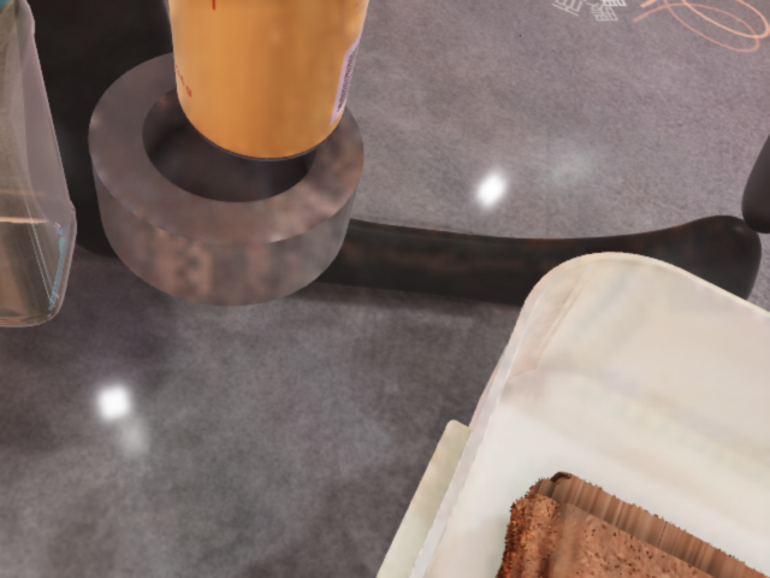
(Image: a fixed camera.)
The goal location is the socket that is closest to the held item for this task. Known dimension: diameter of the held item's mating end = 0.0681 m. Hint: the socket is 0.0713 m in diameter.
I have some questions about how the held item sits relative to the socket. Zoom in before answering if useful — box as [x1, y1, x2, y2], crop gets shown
[20, 0, 400, 380]
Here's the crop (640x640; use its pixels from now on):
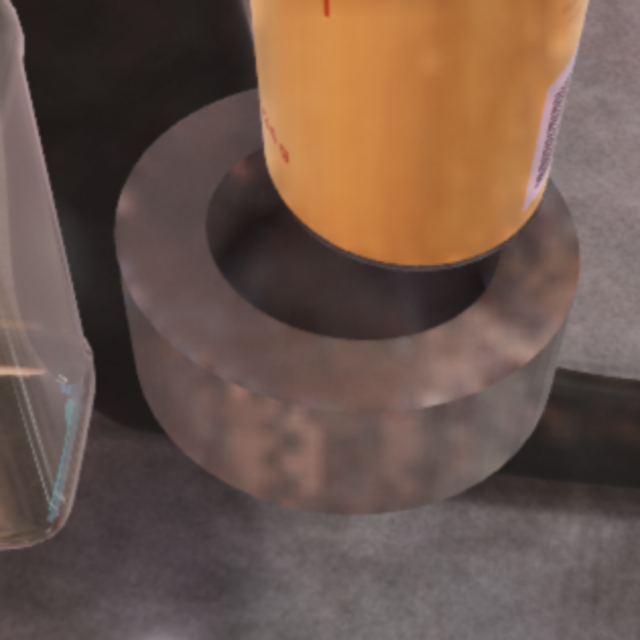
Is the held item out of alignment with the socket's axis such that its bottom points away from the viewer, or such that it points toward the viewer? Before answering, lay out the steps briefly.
Bottom at (409, 154)
30 mm back along its center line: (415, 67)
If it were straight, that would be at (418, 51)
The difference has a component of 14.6 px toward the viewer
At about 2.9 px/mm, that's 14.6 / 2.9 = 5.0 mm
Its top leans asin(5.0 / 30) = 10° that way, so its bottom points away from the viewer
Answer: Away
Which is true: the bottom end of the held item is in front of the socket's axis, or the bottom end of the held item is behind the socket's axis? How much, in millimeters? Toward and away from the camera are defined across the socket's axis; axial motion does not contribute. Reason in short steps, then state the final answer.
Bottom at (409, 154), socket at (357, 229)
Gap along the axis ≈ 17.3 mm
Pushed straight in, it lands at (404, 206)
Its miss has a component of 27.7 px away from the viewer
Scale that way ≈ 2.85 px/mm
Offset = 27.7 / 2.85 = 9.7 mm
Answer: Behind, 9.7 mm
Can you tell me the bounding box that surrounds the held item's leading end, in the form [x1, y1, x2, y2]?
[265, 45, 548, 272]
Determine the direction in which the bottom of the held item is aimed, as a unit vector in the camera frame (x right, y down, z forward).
[-0.19, 0.40, 0.90]
